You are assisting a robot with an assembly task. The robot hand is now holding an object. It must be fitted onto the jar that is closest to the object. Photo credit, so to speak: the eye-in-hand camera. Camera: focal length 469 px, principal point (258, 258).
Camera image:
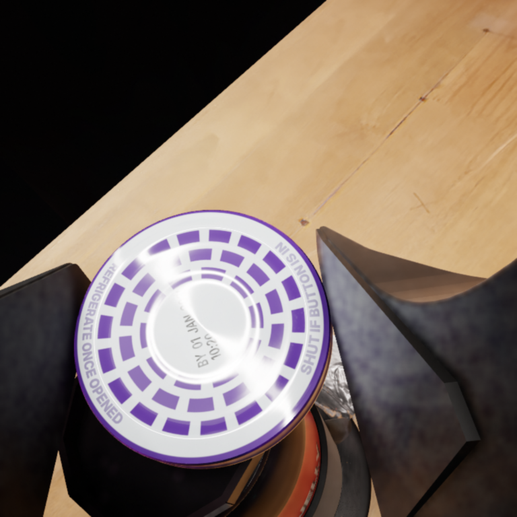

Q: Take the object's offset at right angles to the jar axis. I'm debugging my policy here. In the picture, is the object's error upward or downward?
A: Upward
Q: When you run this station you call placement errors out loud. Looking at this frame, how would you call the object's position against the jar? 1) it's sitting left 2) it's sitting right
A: 2
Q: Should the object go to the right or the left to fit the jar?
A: It should go to the left.
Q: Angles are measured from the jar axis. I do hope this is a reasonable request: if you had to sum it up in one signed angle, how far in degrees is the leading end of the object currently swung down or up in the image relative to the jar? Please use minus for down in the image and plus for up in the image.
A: +8°
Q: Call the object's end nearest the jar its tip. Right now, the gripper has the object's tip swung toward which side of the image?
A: Left
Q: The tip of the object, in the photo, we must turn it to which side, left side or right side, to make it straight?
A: right
